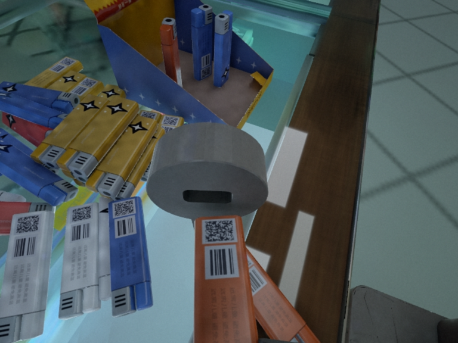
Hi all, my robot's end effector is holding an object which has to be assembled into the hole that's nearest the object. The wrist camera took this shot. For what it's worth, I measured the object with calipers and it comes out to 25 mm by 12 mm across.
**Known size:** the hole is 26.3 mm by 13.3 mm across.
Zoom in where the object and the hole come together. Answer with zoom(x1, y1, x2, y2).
zoom(90, 133, 300, 343)
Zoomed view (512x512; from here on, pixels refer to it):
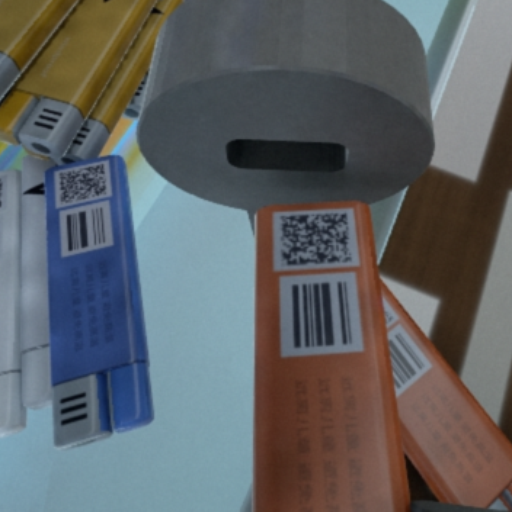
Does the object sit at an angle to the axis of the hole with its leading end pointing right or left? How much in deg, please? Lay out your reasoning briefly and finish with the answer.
Leading end at (312, 216)
50 mm back along its center line: (329, 478)
If it were straight, that would be at (305, 485)
The difference has a component of 22.2 px right
At about 5.9 px/mm, that's 22.2 / 5.9 = 3.8 mm
Its tail end leans asin(3.8 / 50) = 4° that way, so its leading end points left
=> left, 4°
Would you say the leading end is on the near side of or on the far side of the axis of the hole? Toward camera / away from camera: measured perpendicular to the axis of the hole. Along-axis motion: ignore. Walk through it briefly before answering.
Leading end at (312, 216), hole at (287, 156)
Gap along the axis ≈ 10.2 mm
Pushed straight in, it lands at (314, 175)
Its miss has a component of 17.9 px to the far side
Scale that way ≈ 2.11 px/mm
Offset = 17.9 / 2.11 = 8.5 mm
=> far side
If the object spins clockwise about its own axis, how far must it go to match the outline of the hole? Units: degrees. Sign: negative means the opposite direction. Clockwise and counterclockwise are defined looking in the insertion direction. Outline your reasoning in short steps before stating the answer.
Across its leading end, its midline runs from (255, 219) to (369, 213)
Matched to the hole, that would run from (255, 218) to (368, 214)
So it's rolled about 2° counterclockwise
=> 2
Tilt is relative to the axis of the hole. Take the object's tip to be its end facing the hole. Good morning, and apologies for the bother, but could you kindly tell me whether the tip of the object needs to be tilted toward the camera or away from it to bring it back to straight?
Toward
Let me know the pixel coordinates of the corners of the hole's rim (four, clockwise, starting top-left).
(224, 138), (350, 143), (344, 172), (228, 168)
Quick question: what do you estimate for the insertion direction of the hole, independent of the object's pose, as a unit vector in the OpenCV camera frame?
[0.00, -0.82, 0.57]
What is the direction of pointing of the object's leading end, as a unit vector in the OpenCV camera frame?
[-0.08, -0.73, 0.68]
